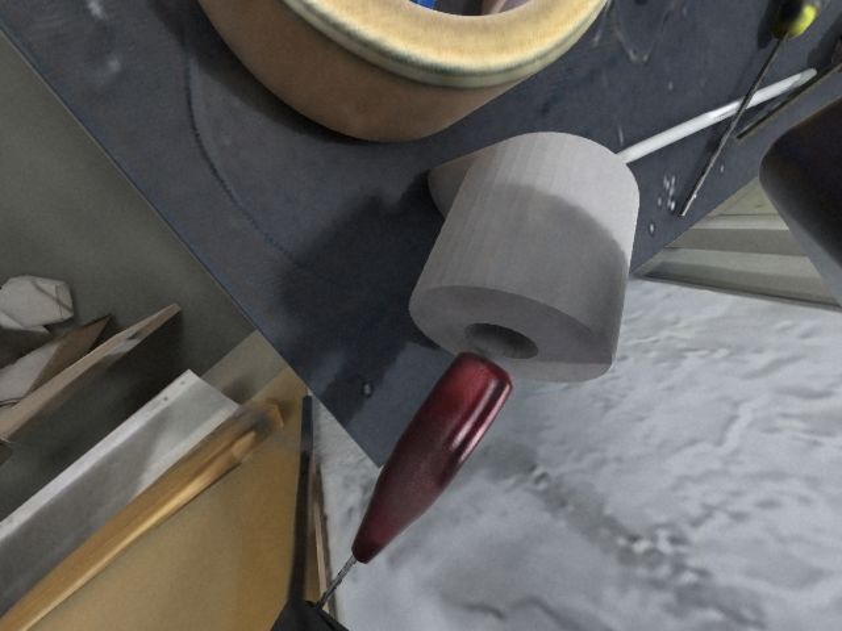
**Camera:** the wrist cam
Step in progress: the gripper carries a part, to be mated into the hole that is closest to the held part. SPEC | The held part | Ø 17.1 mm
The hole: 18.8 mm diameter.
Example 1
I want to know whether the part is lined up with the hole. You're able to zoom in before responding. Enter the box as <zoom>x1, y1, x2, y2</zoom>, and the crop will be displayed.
<zoom>230, 161, 700, 631</zoom>
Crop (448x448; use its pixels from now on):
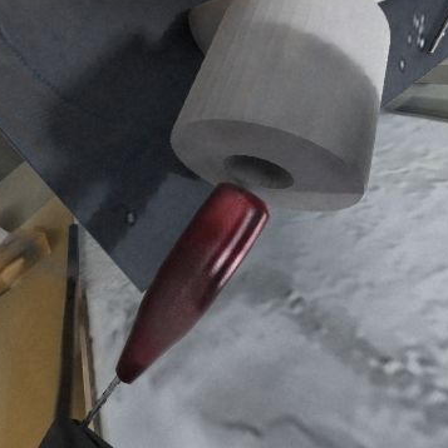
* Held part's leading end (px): [249, 192]
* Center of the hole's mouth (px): [257, 172]
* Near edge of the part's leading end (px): [247, 189]
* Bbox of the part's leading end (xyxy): [227, 176, 272, 207]
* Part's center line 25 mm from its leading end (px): [196, 269]
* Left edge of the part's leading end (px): [227, 176]
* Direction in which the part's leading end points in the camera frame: [0.58, -0.82, 0.03]
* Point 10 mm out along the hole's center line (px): [246, 207]
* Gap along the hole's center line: 4.7 mm
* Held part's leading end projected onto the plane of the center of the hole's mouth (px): [254, 176]
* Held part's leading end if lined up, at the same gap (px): [252, 189]
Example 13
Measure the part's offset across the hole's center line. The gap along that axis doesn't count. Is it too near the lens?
No
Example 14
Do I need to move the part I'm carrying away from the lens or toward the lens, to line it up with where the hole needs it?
I need to move it toward the lens.
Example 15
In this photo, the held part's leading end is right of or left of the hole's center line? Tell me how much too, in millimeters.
0.4 mm left
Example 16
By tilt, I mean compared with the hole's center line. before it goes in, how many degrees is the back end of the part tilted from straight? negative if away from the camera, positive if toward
-16°
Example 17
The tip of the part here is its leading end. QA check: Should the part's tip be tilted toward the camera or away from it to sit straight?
The tip should be tilted 16° away from the camera.
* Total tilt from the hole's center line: 24 degrees
